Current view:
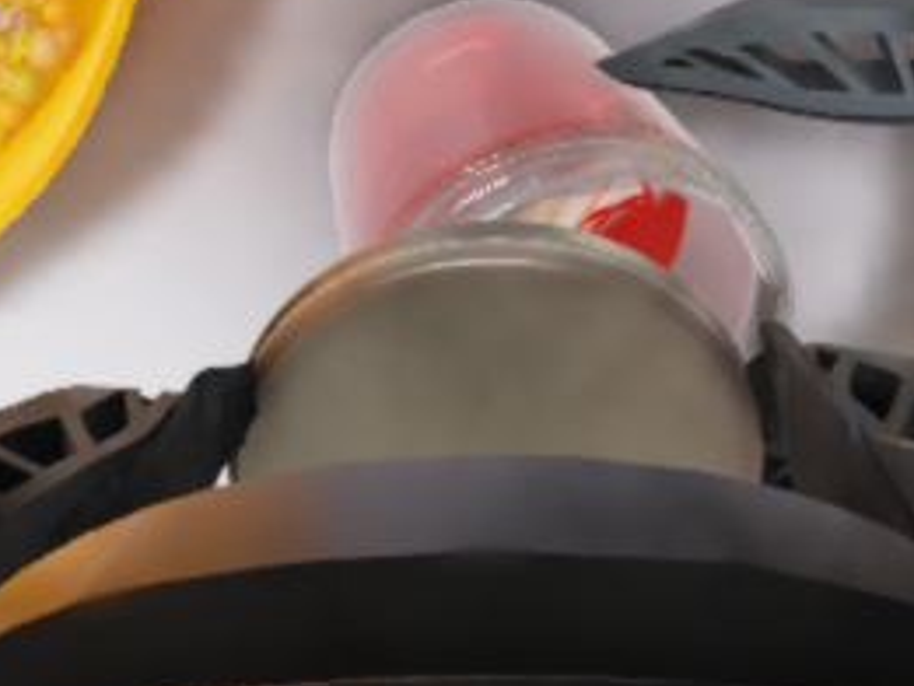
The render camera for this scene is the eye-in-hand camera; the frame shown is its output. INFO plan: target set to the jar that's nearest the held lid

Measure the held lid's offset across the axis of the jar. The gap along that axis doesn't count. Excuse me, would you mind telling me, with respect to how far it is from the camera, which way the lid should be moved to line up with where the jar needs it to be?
Farther from the camera
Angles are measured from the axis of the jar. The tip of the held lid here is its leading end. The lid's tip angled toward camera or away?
away
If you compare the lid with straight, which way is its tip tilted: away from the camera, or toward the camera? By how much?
Away from the camera, 13 degrees
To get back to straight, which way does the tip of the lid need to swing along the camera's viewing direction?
Toward the camera
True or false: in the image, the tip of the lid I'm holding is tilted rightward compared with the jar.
True
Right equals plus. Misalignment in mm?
-21.6 mm
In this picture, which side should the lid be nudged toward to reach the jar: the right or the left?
It should be nudged toward the right.
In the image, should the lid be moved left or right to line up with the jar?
Right
